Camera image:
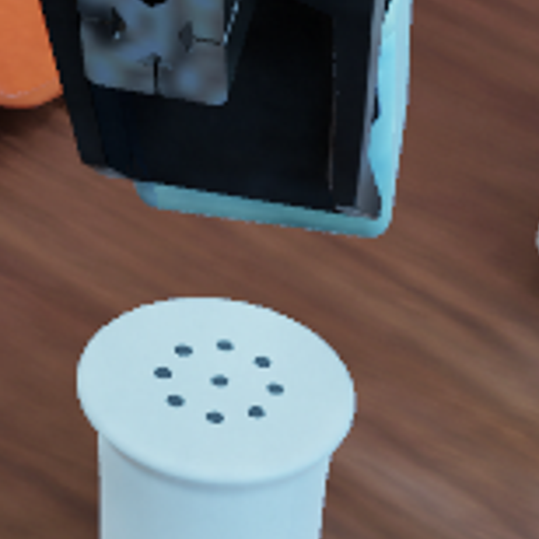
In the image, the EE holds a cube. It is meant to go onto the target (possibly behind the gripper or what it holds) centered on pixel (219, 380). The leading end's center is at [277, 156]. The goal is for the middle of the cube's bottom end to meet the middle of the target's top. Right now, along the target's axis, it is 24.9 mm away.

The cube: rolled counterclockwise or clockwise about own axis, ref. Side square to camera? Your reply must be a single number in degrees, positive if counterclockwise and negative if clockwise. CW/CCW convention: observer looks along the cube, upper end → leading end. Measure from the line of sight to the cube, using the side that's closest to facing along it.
-8

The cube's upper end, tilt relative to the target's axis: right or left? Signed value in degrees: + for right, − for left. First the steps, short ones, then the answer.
Leading end at [277, 156]
10 mm back along its center line: [275, 75]
If it were straight, that would be at [283, 75]
The difference has a component of 7.8 px left
At about 10.38 px/mm, that's 7.8 / 10.38 = 0.8 mm
Its upper end leans asin(0.8 / 10) = 5° that way, so its leading end points right
Answer: -5

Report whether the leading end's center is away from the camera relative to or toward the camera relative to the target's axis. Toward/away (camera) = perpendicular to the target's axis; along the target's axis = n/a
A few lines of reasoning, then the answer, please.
Leading end at [277, 156], target at [219, 380]
Gap along the axis ≈ 24.9 mm
Pushed straight on, it lands at [263, 335]
Its miss has a component of 50.2 px away from the camera
Scale that way ≈ 5.87 px/mm
Offset = 50.2 / 5.87 = 8.6 mm
Answer: away

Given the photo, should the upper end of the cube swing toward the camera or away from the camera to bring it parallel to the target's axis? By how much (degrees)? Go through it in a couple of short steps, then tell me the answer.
Leading end at [277, 156]
10 mm back along its center line: [275, 75]
If it were straight, that would be at [283, 75]
The difference has a component of 1.6 px toward the camera
At about 5.67 px/mm, that's 1.6 / 5.67 = 0.3 mm
Its upper end leans asin(0.3 / 10) = 2° that way, so its leading end points away from the camera
Answer: away, 2°
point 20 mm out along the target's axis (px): [227, 238]
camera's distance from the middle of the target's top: 22.5 cm
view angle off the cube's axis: 53°
